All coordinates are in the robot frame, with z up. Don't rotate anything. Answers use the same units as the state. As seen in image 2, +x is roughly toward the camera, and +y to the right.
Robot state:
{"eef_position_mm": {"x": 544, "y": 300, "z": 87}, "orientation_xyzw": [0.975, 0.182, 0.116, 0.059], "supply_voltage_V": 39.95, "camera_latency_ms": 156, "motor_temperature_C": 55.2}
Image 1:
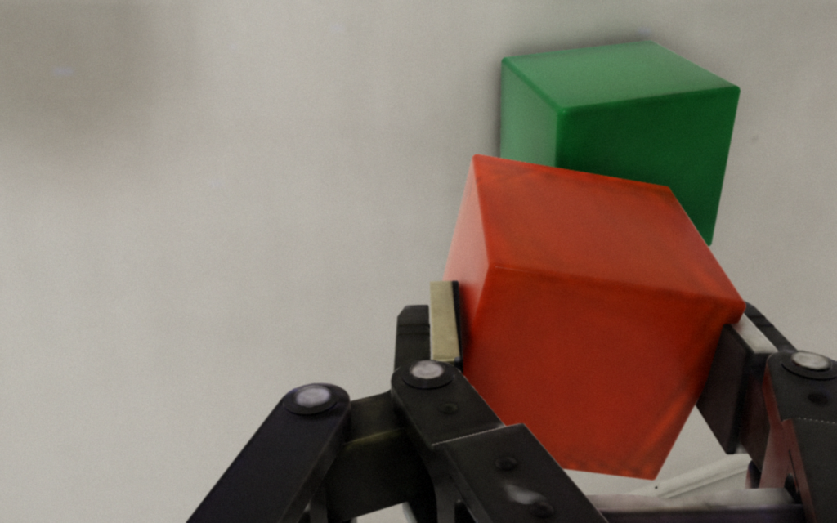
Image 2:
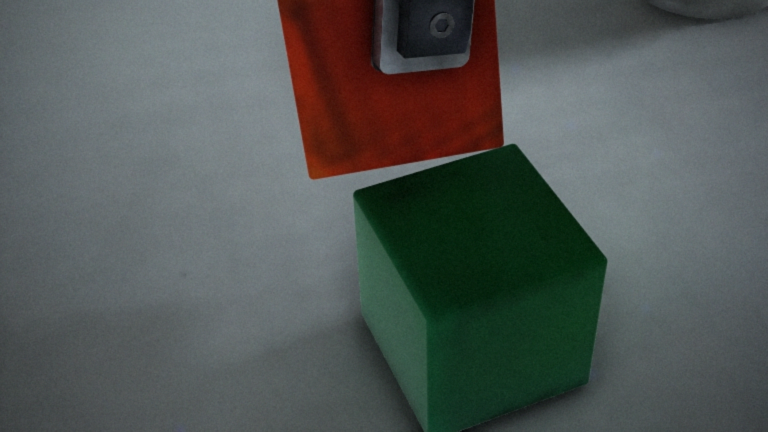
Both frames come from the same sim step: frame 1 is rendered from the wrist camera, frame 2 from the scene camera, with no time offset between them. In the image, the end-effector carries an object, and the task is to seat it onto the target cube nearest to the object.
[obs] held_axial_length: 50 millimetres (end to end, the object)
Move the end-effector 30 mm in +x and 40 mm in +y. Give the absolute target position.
{"x": 574, "y": 340, "z": 87}
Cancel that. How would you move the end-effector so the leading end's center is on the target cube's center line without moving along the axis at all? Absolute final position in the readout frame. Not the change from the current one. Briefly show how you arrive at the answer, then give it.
Now at {"x": 544, "y": 300, "z": 87}
Move by {"x": 26, "y": 21, "z": 0}
x: 544 + 26 = 570
y: 300 + 21 = 321
z: 87 + 0 = 87
So: {"x": 570, "y": 321, "z": 87}
